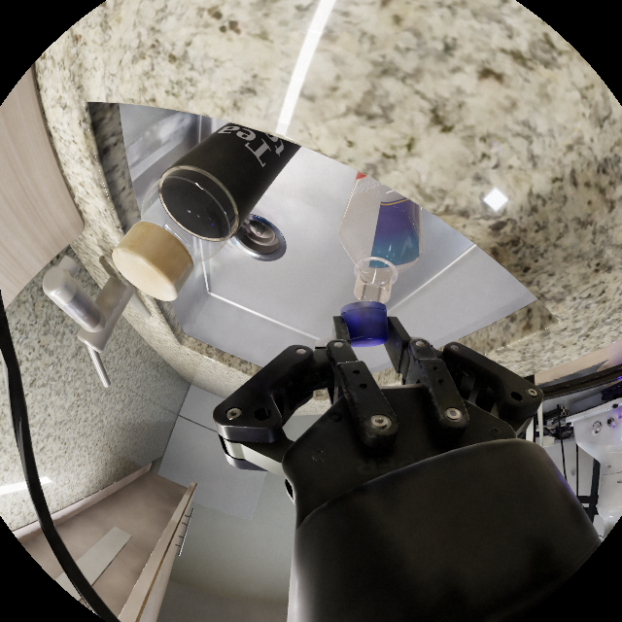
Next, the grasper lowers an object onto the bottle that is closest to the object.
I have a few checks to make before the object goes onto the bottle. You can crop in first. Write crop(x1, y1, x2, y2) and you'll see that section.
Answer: crop(310, 250, 420, 360)
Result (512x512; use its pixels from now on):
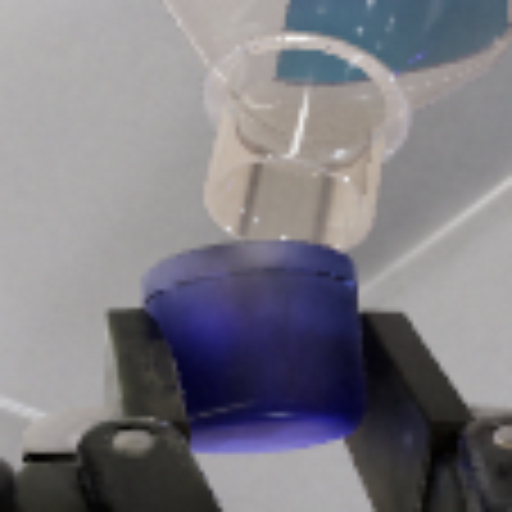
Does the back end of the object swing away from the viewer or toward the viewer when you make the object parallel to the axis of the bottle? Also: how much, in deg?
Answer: Toward, 14°
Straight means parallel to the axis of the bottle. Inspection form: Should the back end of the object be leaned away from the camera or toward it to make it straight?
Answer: The back end should be leaned 14° toward the camera.
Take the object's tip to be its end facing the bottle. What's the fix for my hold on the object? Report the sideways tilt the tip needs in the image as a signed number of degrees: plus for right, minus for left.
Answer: 15°
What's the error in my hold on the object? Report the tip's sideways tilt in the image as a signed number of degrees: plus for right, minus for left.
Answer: -15°
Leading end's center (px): (248, 275)
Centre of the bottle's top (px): (288, 208)
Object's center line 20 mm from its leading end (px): (258, 414)
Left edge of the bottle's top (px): (203, 191)
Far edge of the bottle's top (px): (278, 254)
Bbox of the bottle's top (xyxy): [204, 152, 372, 257]
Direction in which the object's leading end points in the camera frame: [-0.01, -0.95, 0.31]
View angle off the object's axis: 72°
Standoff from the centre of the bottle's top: 11.5 mm
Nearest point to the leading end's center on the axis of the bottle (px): (275, 274)
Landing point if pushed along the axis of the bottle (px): (262, 210)
